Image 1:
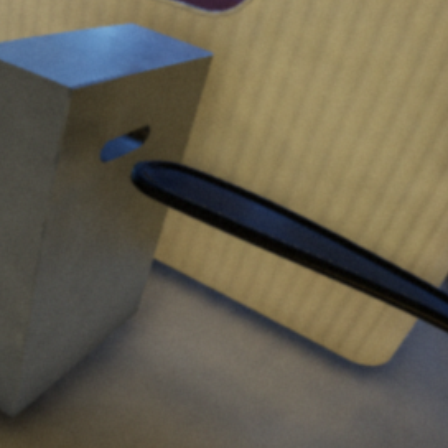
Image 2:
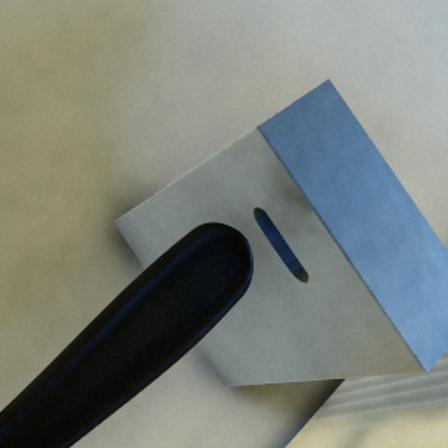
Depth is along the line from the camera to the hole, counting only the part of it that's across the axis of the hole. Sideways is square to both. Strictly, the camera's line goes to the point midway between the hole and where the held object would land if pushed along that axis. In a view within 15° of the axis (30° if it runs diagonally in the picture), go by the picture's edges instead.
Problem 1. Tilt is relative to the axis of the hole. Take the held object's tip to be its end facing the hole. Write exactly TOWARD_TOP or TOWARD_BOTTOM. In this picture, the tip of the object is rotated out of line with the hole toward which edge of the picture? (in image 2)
TOWARD_TOP
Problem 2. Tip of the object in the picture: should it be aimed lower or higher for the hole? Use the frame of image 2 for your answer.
lower
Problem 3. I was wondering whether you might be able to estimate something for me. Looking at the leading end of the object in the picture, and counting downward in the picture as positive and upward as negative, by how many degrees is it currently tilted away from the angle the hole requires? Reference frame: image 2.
-3°
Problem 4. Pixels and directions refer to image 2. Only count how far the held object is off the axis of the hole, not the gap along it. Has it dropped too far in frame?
No
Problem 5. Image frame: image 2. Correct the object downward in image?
Yes
